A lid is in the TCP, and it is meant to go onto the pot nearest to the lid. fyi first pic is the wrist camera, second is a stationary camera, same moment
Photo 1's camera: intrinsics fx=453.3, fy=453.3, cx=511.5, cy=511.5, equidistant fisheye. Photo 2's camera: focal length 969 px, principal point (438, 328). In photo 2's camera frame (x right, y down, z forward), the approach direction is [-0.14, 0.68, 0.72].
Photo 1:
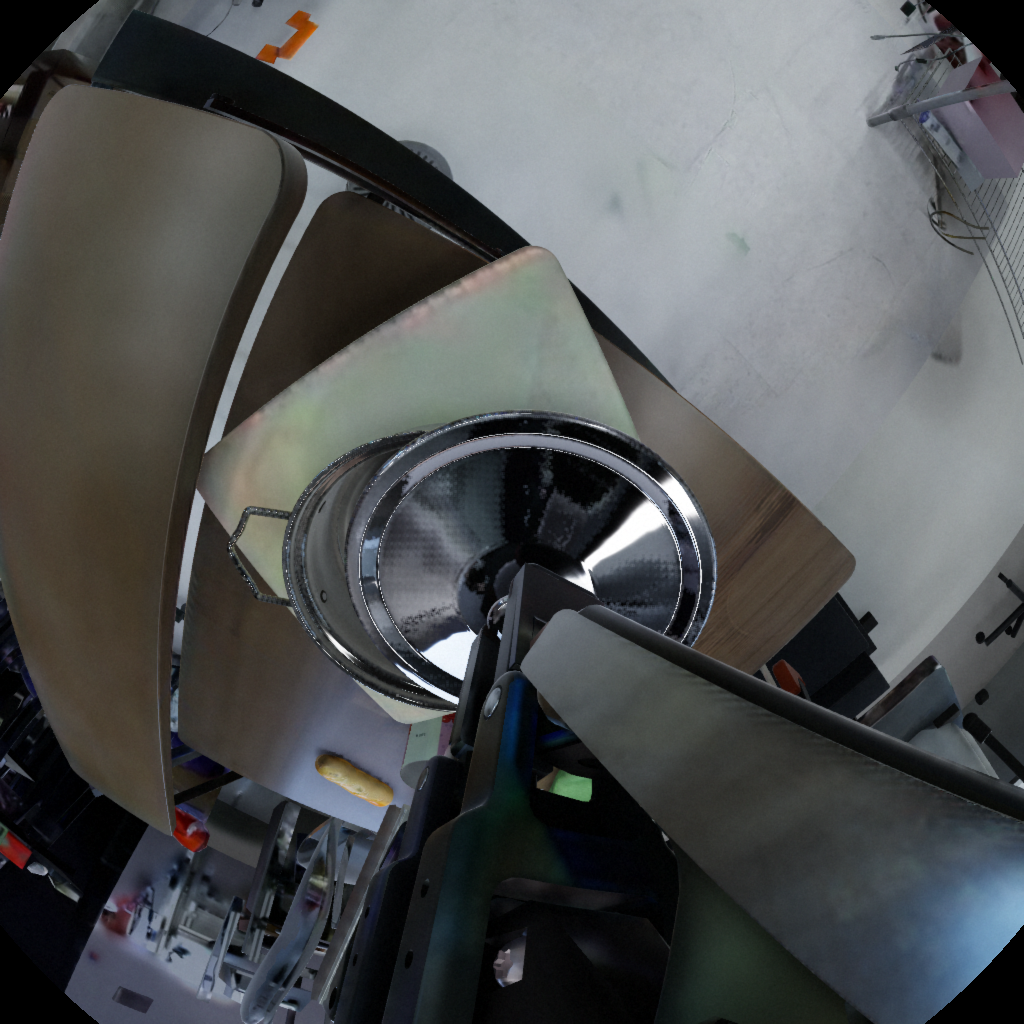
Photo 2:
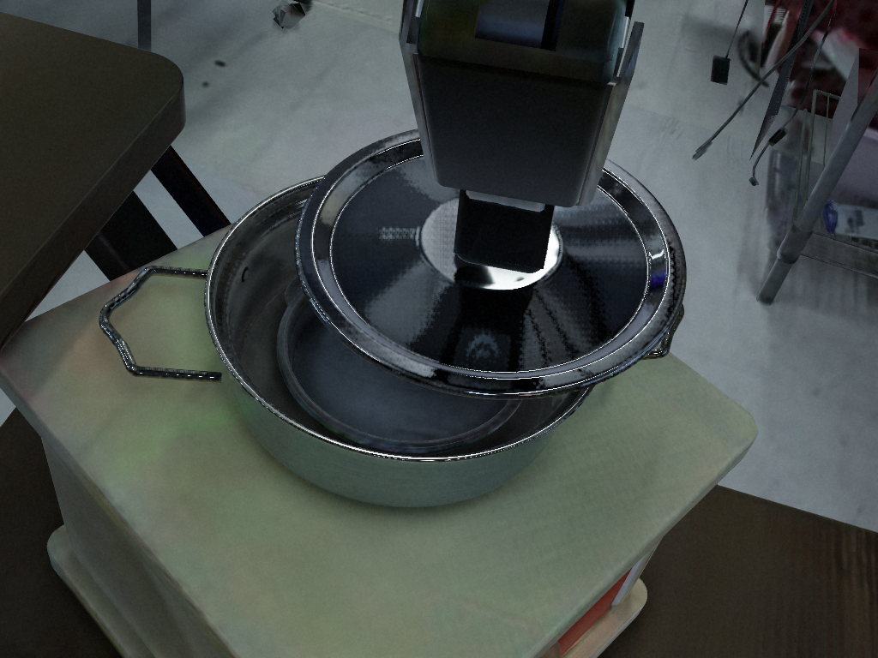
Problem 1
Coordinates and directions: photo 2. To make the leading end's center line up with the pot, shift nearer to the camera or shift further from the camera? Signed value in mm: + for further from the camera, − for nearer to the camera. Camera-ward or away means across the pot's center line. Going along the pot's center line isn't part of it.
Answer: -16.2
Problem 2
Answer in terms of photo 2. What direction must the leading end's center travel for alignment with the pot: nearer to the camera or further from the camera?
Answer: nearer
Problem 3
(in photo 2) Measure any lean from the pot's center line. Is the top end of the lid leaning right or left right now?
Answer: Left
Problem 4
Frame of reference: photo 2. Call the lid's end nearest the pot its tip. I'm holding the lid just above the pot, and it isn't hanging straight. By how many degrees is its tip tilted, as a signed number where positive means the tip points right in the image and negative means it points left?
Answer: 4.4°
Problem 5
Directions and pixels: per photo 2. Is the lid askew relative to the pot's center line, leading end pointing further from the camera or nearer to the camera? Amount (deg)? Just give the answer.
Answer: 2.0° further
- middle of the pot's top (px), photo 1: (446, 603)
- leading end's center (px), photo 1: (527, 595)
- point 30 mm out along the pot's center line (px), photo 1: (431, 683)
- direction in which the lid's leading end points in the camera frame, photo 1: [0.09, -0.45, 0.89]
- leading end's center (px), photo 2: (490, 250)
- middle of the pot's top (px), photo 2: (412, 294)
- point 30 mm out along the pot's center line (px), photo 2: (428, 200)
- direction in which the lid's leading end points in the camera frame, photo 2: [-0.06, 0.67, 0.74]
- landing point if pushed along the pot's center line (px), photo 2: (486, 264)
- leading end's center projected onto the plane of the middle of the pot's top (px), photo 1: (527, 584)
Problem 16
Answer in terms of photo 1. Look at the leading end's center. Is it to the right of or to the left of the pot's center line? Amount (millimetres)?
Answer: 21.5 mm right
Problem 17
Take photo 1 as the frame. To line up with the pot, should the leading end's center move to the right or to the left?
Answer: left
